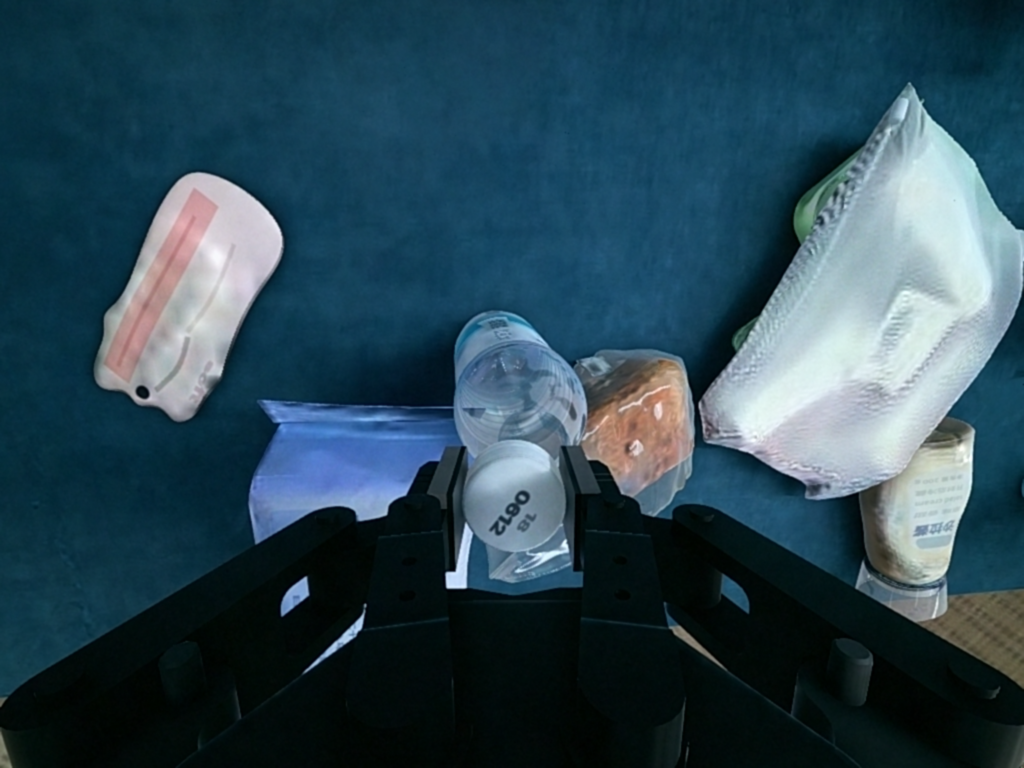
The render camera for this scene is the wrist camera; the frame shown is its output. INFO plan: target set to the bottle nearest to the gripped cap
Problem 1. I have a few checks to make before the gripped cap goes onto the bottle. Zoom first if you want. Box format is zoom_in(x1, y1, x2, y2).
zoom_in(400, 340, 660, 600)
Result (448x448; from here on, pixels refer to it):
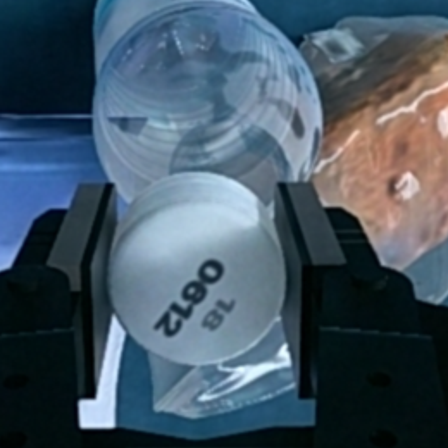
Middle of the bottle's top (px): [240, 203]
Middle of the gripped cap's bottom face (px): [195, 247]
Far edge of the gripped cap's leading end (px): [219, 318]
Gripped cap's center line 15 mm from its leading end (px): [196, 284]
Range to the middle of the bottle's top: 16.8 cm
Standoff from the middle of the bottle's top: 12 mm
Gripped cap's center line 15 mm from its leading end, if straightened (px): [207, 291]
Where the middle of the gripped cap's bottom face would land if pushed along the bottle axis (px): [187, 217]
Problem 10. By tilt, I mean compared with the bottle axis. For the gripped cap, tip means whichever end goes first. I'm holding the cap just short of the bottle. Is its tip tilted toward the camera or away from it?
Away from the camera.
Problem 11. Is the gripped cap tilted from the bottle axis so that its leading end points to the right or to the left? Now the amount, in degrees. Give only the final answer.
Right, 5.2°
